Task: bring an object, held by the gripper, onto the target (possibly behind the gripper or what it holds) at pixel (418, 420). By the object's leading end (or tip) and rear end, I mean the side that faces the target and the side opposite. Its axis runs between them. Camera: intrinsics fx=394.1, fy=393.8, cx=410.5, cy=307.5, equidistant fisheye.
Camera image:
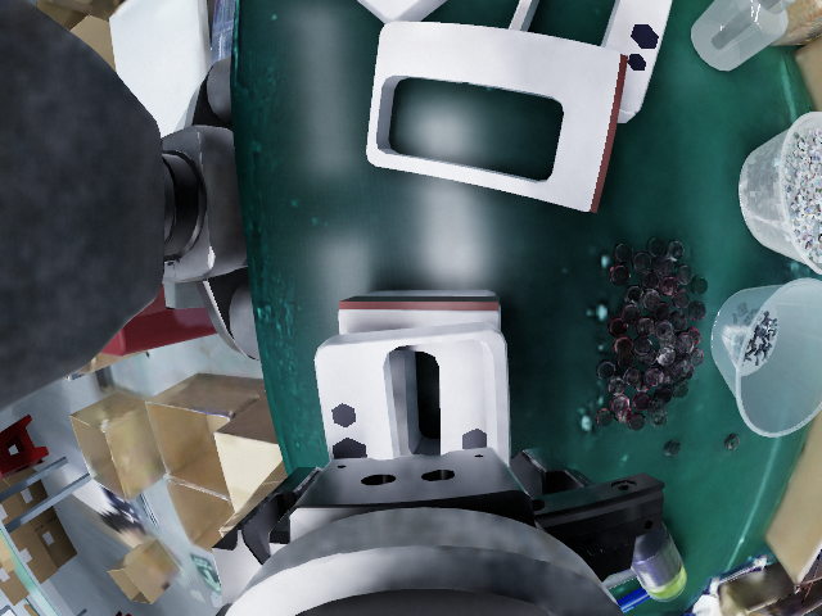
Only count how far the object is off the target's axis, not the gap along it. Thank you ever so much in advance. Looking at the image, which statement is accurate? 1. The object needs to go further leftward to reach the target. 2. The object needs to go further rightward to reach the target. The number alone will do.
1
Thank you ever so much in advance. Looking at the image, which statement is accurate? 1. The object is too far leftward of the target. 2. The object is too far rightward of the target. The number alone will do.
2
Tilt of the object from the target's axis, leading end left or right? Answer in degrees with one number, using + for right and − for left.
-10.6
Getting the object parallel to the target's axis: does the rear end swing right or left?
left
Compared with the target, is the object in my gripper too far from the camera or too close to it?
It's too far from the camera.
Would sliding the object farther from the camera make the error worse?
Yes
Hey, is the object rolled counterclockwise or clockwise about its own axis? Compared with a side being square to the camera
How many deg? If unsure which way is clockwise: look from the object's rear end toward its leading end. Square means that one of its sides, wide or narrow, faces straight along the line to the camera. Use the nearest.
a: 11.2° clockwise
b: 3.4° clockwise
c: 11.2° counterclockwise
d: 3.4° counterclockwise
d
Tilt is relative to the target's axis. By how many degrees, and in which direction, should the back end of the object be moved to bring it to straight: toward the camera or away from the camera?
9.2°, away from the camera
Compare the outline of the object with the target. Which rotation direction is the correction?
Clockwise
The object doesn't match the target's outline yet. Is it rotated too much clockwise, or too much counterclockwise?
It's rotated too much counterclockwise.
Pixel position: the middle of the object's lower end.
[420, 451]
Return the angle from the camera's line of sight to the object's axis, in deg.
27.7°
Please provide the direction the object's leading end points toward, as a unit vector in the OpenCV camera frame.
[0.01, -0.12, 0.99]
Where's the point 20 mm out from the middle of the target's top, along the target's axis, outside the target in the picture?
[407, 444]
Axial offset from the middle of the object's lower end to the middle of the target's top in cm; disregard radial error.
1.25 cm
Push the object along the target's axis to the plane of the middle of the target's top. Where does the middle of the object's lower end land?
[427, 436]
